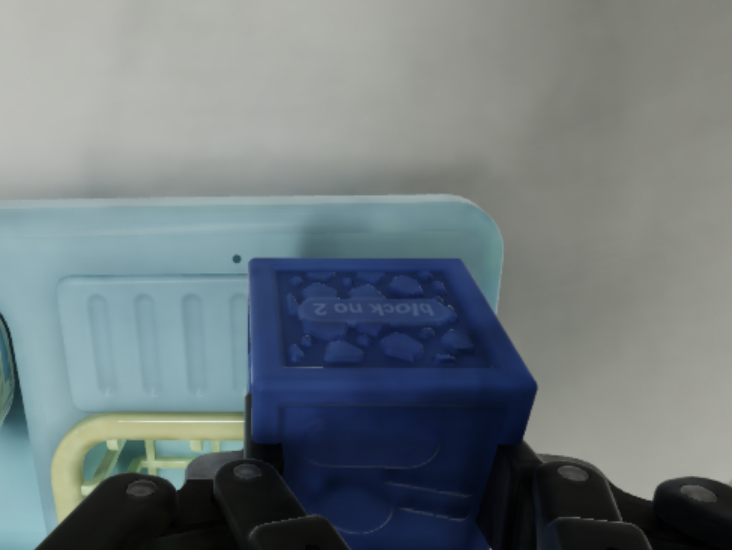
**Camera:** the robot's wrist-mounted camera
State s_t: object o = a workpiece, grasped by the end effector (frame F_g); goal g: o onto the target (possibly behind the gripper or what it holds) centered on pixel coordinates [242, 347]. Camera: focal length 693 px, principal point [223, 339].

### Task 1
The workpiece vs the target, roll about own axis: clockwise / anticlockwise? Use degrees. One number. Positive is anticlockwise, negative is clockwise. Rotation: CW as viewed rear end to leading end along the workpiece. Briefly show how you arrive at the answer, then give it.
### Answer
Across its leading end, its midline runs from [247, 343] to [446, 343]
Matched to the target, that would run from [247, 347] to [447, 339]
So it's rolled about 3° clockwise
Answer: -3

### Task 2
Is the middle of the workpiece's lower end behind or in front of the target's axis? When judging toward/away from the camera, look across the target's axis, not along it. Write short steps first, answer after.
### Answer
Leading end at [346, 343], target at [242, 347]
Gap along the axis ≈ 38.8 mm
Pushed straight on, it lands at [337, 296]
Its miss has a component of 52.3 px toward the viewer
Scale that way ≈ 2.81 px/mm
Offset = 52.3 / 2.81 = 18.6 mm
Answer: in front

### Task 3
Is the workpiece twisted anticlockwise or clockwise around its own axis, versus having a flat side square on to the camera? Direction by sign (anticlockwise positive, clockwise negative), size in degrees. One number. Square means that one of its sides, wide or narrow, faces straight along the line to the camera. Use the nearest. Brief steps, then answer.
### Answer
Across its leading end, its midline runs from [247, 343] to [446, 343]
Square to the camera, that would run from [250, 365] to [447, 320]
So it's rolled about 16° clockwise
Answer: -16

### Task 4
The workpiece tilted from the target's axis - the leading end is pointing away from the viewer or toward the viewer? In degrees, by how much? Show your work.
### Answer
Leading end at [346, 343]
50 mm back along its center line: [377, 474]
If it were straight, that would be at [364, 439]
The difference has a component of 38.0 px away from the viewer
At about 4.1 px/mm, that's 38.0 / 4.1 = 9.3 mm
Its rear end leans asin(9.3 / 50) = 11° that way, so its leading end points toward the viewer
Answer: 11° toward
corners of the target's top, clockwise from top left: [51, 277], [437, 271], [426, 416], [71, 414]
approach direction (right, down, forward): [0.09, -0.39, 0.92]
